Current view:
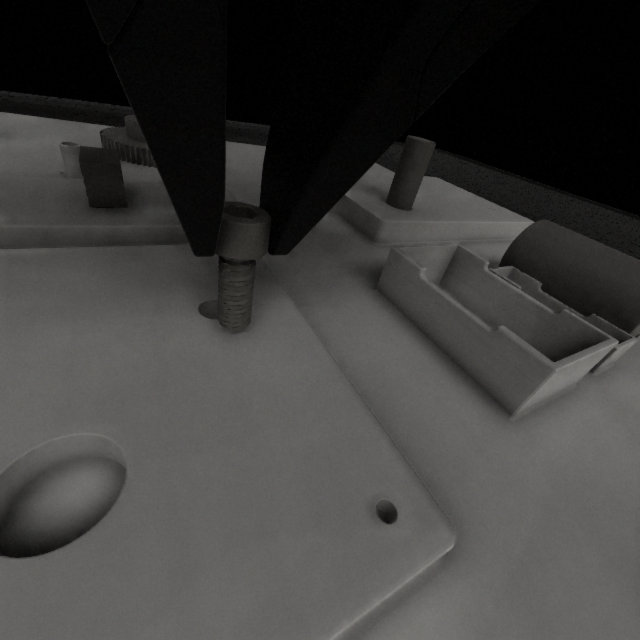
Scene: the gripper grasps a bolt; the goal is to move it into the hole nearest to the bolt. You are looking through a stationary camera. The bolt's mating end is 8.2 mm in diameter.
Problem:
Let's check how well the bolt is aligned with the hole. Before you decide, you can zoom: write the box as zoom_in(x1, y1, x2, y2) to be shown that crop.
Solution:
zoom_in(130, 200, 310, 380)
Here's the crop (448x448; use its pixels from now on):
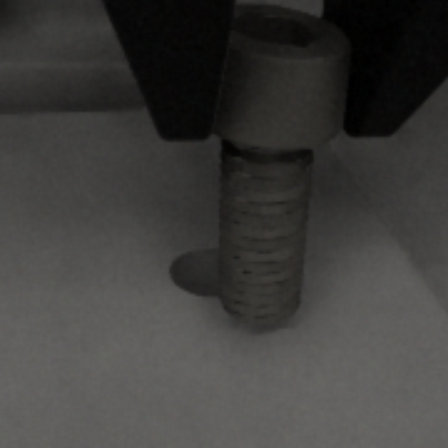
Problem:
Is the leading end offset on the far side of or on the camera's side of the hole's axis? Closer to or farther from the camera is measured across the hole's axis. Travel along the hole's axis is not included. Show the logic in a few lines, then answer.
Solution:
Leading end at [259, 299], hole at [213, 270]
Gap along the axis ≈ 2.3 mm
Pushed straight in, it lands at [258, 316]
Its miss has a component of 44.7 px towards the camera
Scale that way ≈ 5.78 px/mm
Offset = 44.7 / 5.78 = 7.7 mm
Answer: Camera's side
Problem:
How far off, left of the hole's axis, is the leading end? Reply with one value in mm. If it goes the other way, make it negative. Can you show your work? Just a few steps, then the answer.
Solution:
Leading end at [259, 299], hole at [213, 270]
Gap along the axis ≈ 2.3 mm
Pushed straight in, it lands at [258, 316]
Its miss has a component of 46.0 px right
Scale that way ≈ 9.69 px/mm
Offset = 46.0 / 9.69 = 4.7 mm
Answer: -4.7
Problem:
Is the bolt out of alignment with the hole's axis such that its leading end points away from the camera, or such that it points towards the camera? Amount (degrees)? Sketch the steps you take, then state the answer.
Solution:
If it were straight, the bolt would be seen about 51° from end-on
It's seen about 53° from end-on
Its top leans 53 - 51 = 2° away from the camera, so its leading end points towards the camera
Answer: 2° towards
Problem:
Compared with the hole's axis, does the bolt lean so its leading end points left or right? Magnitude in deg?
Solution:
0°
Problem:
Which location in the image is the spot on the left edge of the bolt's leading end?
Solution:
[217, 298]
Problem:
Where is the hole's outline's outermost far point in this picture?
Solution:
[215, 247]
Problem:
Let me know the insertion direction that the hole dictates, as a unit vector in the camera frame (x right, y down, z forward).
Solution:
[-0.20, 0.78, 0.60]
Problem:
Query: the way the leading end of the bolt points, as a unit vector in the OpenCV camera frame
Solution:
[-0.20, 0.79, 0.57]
